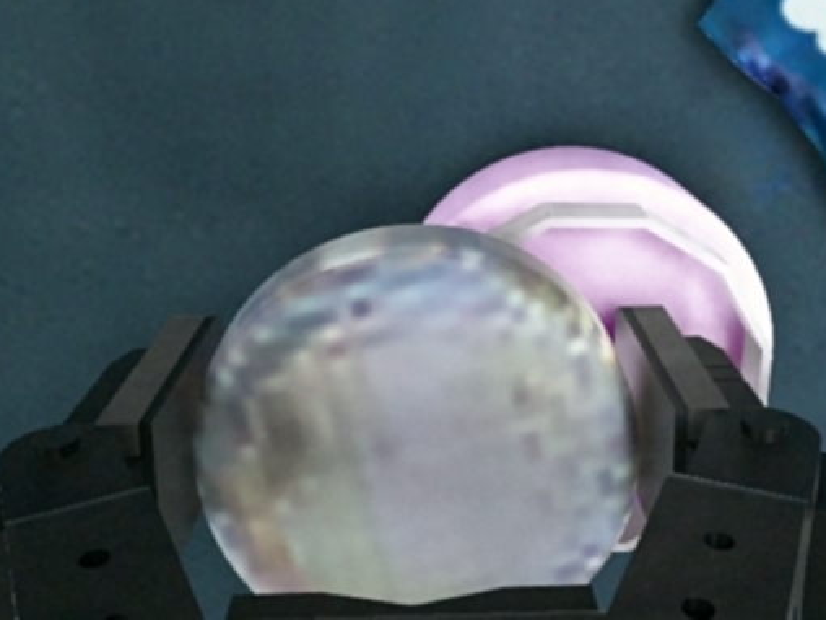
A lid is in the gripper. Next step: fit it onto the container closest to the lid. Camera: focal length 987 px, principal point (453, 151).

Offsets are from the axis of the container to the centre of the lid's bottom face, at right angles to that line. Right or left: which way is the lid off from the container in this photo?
It's off to the left.
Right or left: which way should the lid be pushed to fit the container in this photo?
It should be pushed to the right.
